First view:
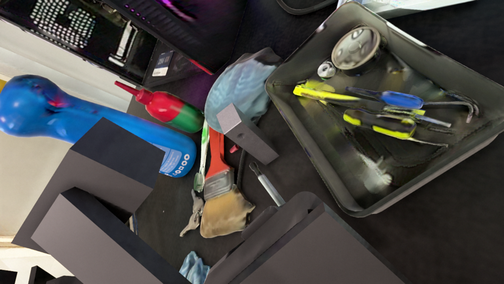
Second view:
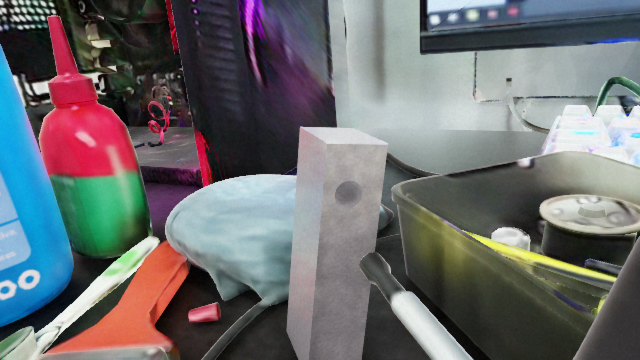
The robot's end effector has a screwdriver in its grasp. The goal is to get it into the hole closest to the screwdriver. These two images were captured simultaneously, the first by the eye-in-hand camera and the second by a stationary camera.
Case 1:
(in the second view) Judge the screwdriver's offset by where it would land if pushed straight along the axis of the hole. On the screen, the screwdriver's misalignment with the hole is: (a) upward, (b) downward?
(b) downward
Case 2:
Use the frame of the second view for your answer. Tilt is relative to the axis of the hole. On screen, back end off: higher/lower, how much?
Lower, 12°
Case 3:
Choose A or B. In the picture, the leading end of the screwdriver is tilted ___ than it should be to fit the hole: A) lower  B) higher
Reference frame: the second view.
B
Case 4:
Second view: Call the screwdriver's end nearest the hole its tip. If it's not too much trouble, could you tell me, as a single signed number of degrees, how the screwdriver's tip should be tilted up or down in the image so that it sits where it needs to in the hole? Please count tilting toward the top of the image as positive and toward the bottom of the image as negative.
-12°
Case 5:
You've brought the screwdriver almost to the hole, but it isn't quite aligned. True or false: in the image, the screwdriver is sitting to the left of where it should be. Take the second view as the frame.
True
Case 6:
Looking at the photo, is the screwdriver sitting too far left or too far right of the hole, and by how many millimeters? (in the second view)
Too far left, 4.8 mm
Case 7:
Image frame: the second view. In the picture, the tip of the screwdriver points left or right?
left
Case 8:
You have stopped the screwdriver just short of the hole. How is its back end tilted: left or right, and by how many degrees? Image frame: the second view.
Right, 7°
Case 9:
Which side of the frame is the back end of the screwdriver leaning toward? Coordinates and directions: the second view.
Right
